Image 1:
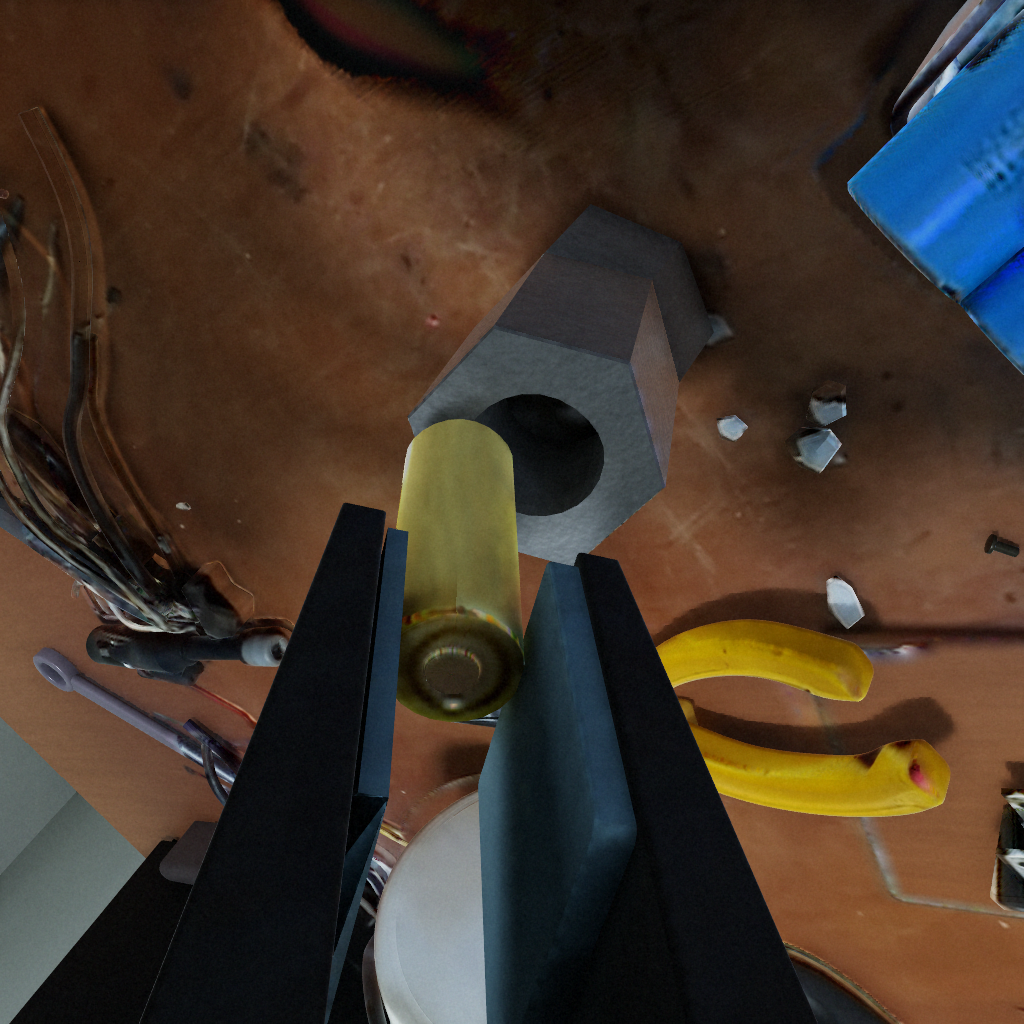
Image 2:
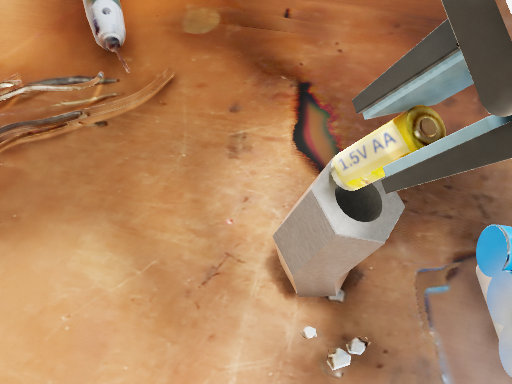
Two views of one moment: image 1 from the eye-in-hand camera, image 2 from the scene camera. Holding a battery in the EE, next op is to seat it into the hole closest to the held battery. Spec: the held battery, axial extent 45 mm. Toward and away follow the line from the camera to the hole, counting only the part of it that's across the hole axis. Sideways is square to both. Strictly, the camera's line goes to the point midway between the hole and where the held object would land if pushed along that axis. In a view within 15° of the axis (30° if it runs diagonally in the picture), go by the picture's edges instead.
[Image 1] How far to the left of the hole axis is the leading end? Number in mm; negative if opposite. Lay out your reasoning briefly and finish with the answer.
Leading end at (459, 460), hole at (534, 453)
Gap along the axis ≈ 4.4 mm
Pushed straight in, it lands at (466, 448)
Its miss has a component of 63.1 px to the left
Scale that way ≈ 7.37 px/mm
Offset = 63.1 / 7.37 = 8.6 mm
=> 8.6
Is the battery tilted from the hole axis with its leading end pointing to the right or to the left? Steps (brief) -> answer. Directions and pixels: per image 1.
Leading end at (459, 460)
30 mm back along its center line: (454, 585)
If it were straight, that would be at (397, 568)
The difference has a component of 58.6 px to the right
At about 9.22 px/mm, that's 58.6 / 9.22 = 6.4 mm
Its tail end leans asin(6.4 / 30) = 12° that way, so its leading end points to the left
=> Left
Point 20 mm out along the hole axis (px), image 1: (507, 517)
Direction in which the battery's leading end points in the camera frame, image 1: [-0.03, -0.49, 0.87]
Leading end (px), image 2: (348, 171)
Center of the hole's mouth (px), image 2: (359, 197)
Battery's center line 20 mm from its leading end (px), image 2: (379, 153)
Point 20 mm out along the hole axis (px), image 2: (386, 170)
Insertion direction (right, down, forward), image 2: [-0.29, 0.44, 0.85]
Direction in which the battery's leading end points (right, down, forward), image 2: [-0.36, 0.25, 0.90]
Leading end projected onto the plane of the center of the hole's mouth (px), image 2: (342, 177)
